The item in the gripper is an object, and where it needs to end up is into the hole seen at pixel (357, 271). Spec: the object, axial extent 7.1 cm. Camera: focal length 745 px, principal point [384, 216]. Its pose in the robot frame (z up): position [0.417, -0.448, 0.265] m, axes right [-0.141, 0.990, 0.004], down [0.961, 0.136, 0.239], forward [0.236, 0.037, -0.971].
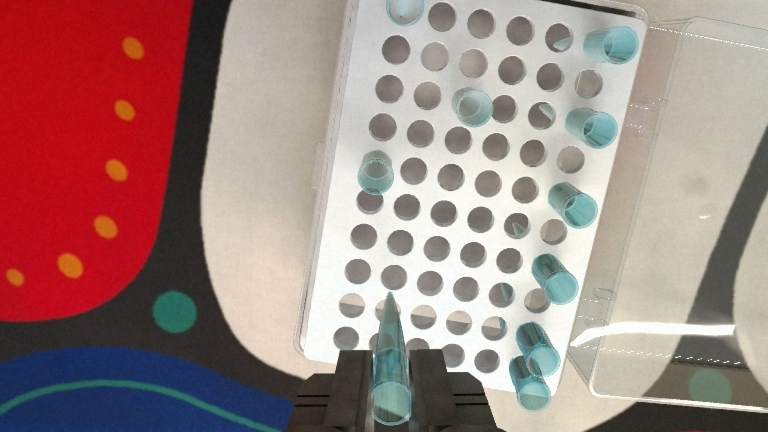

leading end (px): [390, 293]
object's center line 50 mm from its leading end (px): [390, 361]
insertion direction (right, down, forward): [0.00, -0.24, 0.97]
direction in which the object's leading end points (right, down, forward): [0.00, -0.20, 0.98]
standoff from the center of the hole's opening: 0.18 cm
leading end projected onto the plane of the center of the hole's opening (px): [389, 291]
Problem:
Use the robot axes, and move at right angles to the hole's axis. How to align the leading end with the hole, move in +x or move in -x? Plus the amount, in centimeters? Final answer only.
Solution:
-x, 0.48 cm
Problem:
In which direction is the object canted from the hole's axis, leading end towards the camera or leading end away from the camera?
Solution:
away
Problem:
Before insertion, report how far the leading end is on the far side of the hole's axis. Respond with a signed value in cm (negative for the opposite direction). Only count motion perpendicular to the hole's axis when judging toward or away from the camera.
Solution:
+0.59
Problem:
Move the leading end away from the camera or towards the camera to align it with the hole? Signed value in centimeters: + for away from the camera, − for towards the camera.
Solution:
-0.59
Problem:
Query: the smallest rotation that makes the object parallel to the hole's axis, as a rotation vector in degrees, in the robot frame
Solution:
[-1, 2, 0]
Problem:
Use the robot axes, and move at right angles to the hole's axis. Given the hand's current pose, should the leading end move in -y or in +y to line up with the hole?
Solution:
-y
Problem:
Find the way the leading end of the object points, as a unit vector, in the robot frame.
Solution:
[0.04, 0.01, -1.00]
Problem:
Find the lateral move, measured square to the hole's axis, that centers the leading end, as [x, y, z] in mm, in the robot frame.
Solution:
[-4.8, -10.0, 0.0]
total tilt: 3°
